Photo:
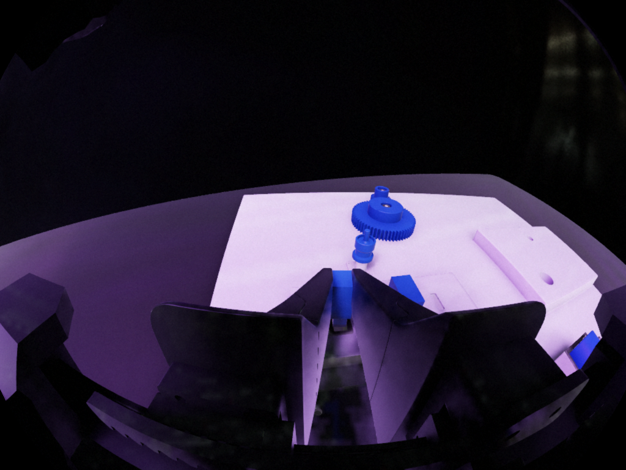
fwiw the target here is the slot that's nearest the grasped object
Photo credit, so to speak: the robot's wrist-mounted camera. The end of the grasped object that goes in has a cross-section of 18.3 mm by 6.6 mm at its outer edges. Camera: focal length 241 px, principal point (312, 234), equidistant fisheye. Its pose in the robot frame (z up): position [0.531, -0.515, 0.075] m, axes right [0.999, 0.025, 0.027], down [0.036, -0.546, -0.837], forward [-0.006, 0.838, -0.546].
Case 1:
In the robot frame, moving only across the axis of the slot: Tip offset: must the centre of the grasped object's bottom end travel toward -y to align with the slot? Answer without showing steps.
No
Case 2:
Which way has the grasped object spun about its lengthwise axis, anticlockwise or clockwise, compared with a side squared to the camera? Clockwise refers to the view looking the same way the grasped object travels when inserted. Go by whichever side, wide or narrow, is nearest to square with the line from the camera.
Anticlockwise
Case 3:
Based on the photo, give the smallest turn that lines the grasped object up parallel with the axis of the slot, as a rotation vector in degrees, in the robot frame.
[-5, 2, 0]
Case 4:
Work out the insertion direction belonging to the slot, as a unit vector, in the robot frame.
[0.00, 0.00, -1.00]
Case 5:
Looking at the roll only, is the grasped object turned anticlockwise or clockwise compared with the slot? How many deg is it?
8° clockwise
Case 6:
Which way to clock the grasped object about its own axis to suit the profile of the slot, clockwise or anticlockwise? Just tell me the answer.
Anticlockwise
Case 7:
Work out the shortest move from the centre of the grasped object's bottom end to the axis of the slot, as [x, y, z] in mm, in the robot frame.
[0.4, 1.9, 0.0]
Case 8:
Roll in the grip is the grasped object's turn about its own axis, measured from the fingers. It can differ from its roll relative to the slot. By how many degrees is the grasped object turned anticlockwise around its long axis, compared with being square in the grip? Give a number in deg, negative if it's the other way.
1
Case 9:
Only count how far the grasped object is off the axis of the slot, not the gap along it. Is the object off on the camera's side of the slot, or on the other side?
the camera's side
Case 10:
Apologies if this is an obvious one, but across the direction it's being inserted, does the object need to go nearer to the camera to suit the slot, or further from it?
further
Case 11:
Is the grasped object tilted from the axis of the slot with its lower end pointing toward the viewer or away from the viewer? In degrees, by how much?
5° away
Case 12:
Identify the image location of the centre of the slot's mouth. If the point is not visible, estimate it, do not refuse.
(337, 316)
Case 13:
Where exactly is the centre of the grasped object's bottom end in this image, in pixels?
(338, 311)
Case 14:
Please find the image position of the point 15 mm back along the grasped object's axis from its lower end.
(340, 294)
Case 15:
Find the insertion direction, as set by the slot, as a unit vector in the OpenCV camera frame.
[-0.03, 0.84, 0.55]
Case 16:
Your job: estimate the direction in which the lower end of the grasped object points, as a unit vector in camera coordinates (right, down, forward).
[0.01, 0.79, 0.61]
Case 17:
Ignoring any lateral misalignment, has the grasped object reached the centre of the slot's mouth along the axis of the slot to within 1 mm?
No
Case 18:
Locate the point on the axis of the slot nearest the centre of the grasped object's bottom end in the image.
(339, 309)
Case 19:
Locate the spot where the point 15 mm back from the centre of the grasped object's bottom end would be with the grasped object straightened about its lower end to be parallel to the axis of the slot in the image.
(341, 292)
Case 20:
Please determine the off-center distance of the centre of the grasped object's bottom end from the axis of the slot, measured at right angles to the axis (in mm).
2.0
